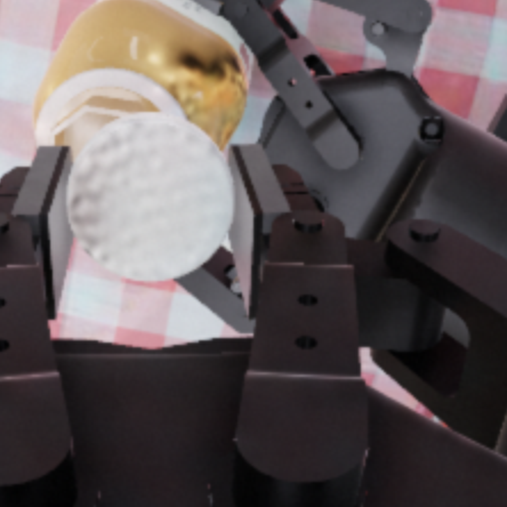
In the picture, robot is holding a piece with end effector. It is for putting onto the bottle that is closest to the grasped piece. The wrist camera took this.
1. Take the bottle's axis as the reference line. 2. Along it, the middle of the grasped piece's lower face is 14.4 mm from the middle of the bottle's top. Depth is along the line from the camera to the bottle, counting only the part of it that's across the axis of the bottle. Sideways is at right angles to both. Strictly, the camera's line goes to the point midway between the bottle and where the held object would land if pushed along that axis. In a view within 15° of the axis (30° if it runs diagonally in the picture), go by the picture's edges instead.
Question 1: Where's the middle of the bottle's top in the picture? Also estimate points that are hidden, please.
[103, 163]
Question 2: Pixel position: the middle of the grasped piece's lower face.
[150, 190]
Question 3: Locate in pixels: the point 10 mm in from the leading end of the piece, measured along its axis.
[150, 199]
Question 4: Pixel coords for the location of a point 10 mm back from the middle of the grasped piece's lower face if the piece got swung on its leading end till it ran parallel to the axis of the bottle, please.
[143, 209]
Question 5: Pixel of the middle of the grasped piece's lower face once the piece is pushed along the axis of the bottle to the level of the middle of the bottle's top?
[159, 167]
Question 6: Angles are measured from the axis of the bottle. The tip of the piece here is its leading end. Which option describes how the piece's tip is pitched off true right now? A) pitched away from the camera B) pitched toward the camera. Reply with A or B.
A
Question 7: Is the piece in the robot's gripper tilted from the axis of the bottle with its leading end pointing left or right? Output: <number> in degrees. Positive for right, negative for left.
-2.3
